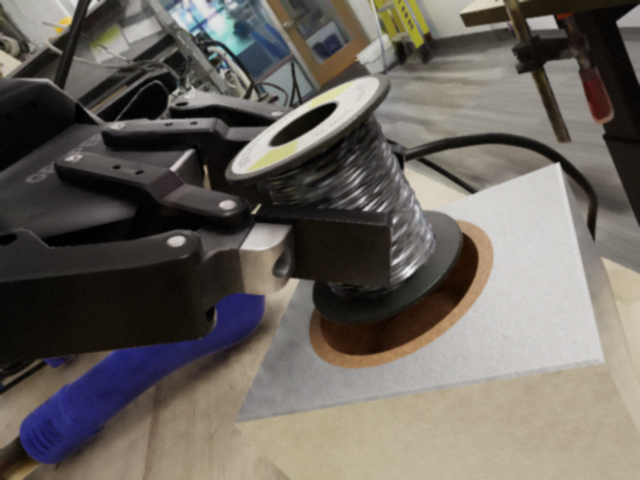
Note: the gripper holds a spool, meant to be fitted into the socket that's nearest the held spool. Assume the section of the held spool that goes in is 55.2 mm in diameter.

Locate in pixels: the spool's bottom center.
(384, 264)
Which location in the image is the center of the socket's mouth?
(393, 285)
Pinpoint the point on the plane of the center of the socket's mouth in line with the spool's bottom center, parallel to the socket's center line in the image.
(390, 273)
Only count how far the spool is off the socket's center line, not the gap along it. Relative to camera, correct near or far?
Near
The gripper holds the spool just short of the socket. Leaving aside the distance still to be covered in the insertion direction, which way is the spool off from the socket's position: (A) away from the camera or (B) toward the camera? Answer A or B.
A
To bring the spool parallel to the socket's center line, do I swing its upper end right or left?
Left
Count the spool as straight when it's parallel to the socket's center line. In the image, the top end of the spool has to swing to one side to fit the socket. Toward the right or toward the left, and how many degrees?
Toward the left, 3.0°
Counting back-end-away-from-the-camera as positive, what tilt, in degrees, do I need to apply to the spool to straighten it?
1.8 degrees
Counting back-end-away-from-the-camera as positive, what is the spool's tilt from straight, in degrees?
-1.8 degrees
